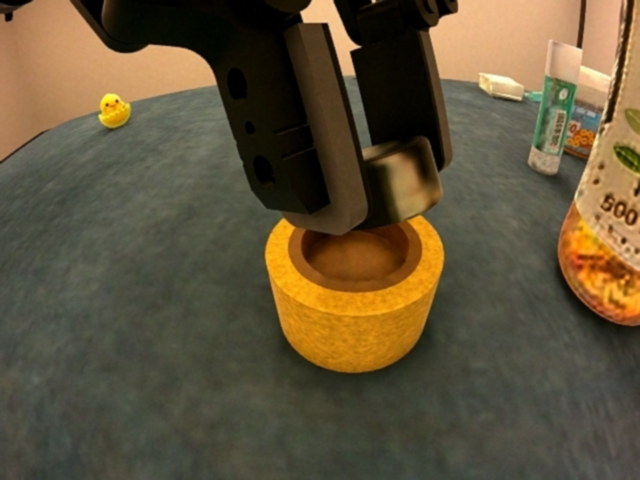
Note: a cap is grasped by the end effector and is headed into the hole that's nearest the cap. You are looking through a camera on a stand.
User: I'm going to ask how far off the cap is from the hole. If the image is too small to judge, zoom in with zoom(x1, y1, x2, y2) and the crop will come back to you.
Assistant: zoom(280, 130, 530, 380)
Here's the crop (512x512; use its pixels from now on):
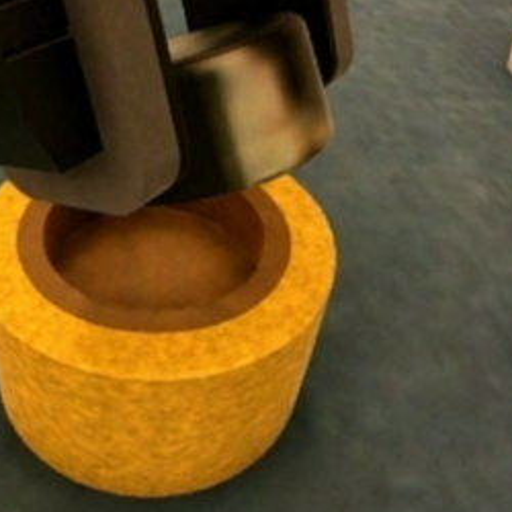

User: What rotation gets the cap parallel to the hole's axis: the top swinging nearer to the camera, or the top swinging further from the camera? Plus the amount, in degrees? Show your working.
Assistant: If it were straight, the cap would be seen about 56° from end-on
It's seen about 74° from end-on
Its top leans 74 - 56 = 18° further from the camera, so its leading end points nearer to the camera
=> 18° nearer

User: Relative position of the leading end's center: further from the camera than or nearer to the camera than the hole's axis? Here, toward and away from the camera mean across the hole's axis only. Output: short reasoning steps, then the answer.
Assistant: Leading end at (212, 160), hole at (153, 227)
Gap along the axis ≈ 15.6 mm
Pushed straight in, it lands at (204, 257)
Its miss has a component of 26.1 px nearer to the camera
Scale that way ≈ 4.76 px/mm
Offset = 26.1 / 4.76 = 5.5 mm
=> Nearer

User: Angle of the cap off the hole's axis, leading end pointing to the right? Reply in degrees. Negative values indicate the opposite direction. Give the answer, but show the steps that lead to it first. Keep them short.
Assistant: Leading end at (212, 160)
10 mm back along its center line: (186, 82)
If it were straight, that would be at (218, 86)
The difference has a component of 31.1 px to the left
At about 8.76 px/mm, that's 31.1 / 8.76 = 3.6 mm
Its top leans asin(3.6 / 10) = 21° that way, so its leading end points to the right
=> 21
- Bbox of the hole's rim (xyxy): [42, 164, 265, 310]
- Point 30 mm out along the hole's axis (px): (156, 29)
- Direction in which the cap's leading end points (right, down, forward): [0.35, 0.89, 0.30]
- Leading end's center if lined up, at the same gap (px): (155, 133)
